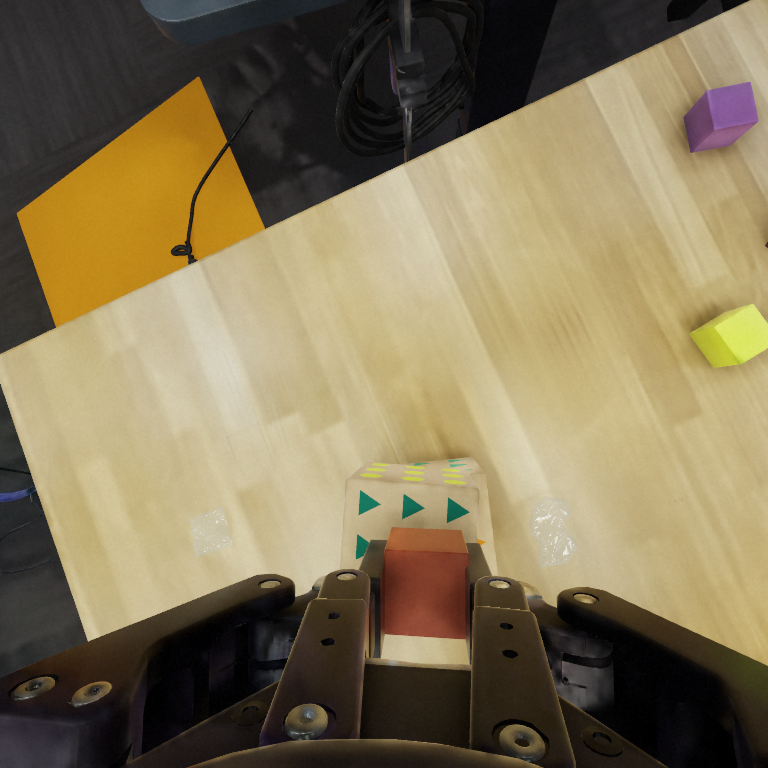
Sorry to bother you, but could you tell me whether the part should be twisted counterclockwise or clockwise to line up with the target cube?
Clockwise

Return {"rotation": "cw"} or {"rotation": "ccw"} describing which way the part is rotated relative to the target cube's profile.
{"rotation": "ccw"}

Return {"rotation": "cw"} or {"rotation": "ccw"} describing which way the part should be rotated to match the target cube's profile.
{"rotation": "cw"}

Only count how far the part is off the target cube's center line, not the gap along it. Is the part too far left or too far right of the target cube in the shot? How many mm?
Right, 7.2 mm

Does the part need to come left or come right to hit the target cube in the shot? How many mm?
Left, 7.2 mm

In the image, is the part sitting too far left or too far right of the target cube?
Right

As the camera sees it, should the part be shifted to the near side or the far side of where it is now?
the far side
